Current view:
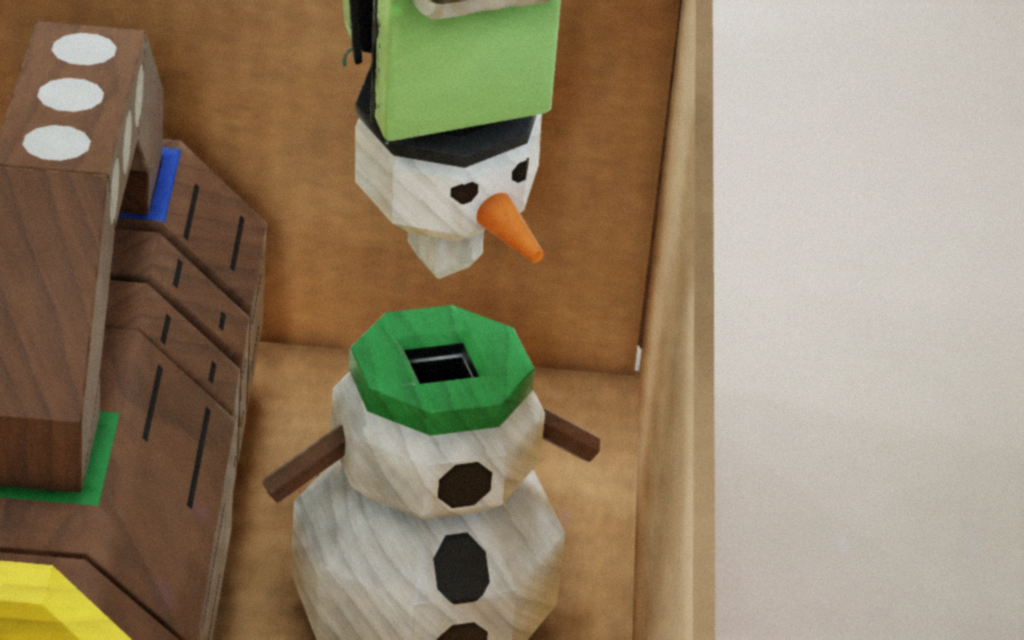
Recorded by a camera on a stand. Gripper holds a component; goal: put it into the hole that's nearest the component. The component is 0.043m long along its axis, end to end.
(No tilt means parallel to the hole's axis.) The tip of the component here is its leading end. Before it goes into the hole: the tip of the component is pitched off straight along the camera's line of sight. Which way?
Away from the lens
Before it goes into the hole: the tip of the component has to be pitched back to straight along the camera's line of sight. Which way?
Toward the lens
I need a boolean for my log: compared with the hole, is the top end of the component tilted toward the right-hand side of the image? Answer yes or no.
no
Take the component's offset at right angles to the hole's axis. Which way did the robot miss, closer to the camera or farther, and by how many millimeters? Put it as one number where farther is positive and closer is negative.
+3 mm
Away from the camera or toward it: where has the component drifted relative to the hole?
Away from it
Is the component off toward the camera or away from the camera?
away from the camera
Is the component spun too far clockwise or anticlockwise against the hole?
anticlockwise
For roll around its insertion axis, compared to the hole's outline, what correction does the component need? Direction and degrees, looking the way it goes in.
Clockwise 16°
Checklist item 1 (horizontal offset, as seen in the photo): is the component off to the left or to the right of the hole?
Left
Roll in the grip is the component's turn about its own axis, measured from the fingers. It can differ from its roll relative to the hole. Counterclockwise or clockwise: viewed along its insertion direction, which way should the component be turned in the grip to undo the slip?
It should be turned clockwise in the grip.
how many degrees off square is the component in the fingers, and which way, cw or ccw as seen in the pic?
16° ccw
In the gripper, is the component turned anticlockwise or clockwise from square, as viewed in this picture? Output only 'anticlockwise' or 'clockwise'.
anticlockwise
